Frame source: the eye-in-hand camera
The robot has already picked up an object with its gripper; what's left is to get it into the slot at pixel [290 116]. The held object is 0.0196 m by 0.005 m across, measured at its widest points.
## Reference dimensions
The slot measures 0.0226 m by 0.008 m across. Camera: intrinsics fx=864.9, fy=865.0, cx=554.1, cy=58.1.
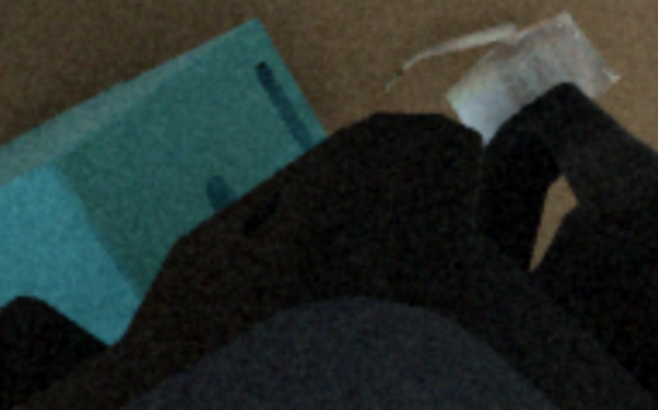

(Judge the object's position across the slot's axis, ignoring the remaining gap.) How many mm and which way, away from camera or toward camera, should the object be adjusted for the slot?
9.3 mm away from the camera.
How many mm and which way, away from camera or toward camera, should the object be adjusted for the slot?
9.3 mm away from the camera.
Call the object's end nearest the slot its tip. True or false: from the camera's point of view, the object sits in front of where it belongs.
True
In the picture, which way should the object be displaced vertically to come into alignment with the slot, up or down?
Up
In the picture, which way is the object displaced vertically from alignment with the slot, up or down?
Down
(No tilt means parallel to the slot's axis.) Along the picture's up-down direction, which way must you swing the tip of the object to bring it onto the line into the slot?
Upward
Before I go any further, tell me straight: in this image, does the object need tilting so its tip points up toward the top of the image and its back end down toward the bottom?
Yes
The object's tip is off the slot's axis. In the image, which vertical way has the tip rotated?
Down
